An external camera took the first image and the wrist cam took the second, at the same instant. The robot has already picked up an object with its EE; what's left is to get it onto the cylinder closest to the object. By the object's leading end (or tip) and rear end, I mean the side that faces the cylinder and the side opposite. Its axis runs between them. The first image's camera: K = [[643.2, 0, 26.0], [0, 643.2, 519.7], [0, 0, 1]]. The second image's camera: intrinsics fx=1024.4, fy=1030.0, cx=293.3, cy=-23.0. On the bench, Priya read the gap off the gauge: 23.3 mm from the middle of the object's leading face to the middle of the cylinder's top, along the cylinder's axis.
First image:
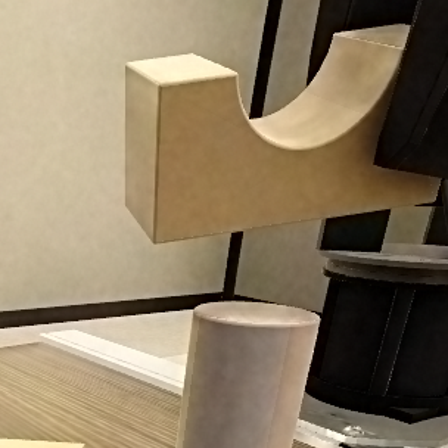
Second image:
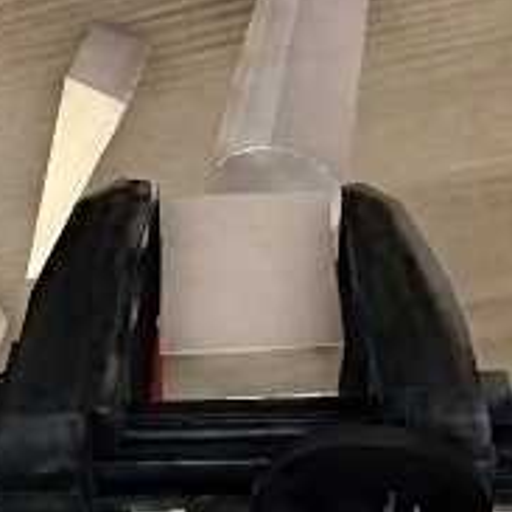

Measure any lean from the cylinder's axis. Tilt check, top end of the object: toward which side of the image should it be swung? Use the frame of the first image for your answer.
Right
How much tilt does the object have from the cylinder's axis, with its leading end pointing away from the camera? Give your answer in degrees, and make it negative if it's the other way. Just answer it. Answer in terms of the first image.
15
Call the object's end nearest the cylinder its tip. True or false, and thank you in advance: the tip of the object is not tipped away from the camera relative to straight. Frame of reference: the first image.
False
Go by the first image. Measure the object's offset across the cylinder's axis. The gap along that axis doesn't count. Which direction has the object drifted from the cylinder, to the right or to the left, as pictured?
It has drifted to the left.
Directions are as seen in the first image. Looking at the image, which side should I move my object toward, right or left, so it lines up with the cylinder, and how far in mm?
Right, 1 mm
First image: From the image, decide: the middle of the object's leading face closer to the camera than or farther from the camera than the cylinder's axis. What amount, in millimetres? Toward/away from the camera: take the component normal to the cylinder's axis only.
Farther, 3 mm
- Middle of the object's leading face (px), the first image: (269, 203)
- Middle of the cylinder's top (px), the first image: (255, 310)
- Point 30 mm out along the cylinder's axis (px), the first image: (280, 171)
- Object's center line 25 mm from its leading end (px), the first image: (286, 74)
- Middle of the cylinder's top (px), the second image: (274, 201)
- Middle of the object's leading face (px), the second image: (241, 287)
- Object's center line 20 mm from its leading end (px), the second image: (246, 388)
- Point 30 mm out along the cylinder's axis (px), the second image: (250, 318)
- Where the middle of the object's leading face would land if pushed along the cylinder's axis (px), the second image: (261, 200)
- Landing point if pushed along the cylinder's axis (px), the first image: (250, 308)
